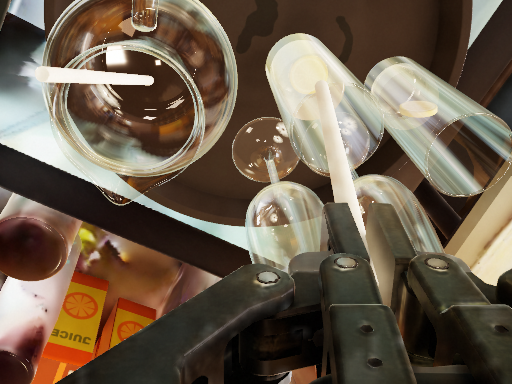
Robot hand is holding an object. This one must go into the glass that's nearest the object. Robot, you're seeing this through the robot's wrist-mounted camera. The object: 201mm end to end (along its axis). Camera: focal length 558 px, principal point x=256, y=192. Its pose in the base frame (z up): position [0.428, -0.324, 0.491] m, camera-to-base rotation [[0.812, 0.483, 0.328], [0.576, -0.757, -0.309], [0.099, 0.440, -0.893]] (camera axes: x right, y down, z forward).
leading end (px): x=321, y=86
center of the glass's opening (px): x=337, y=129
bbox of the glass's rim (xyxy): [293, 85, 381, 169]
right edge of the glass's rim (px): x=381, y=127
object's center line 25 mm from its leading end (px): x=323, y=99
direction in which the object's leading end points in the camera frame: [0.05, -0.44, 0.90]
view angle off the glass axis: 24.2 deg
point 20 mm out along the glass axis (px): x=344, y=140
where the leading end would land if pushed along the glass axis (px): x=320, y=85
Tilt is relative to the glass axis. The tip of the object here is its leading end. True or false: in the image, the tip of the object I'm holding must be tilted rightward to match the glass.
False
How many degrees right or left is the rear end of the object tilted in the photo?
8.3° left.
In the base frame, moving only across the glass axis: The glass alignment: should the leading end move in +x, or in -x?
+x
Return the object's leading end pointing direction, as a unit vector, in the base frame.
[0.12, 0.08, -0.99]
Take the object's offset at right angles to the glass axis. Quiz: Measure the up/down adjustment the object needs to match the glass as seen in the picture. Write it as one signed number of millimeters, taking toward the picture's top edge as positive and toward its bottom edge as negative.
-28 mm
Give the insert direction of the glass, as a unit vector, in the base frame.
[0.00, 0.00, -1.00]
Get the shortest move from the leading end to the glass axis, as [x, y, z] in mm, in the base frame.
[26.3, -16.0, 0.0]
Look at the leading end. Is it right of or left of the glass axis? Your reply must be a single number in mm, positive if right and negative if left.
-12
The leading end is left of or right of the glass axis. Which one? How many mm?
12 mm left
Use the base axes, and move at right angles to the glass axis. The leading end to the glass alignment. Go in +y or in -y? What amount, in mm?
16 mm -y
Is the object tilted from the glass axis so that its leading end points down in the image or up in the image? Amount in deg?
0.1 deg up
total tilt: 8.3 deg
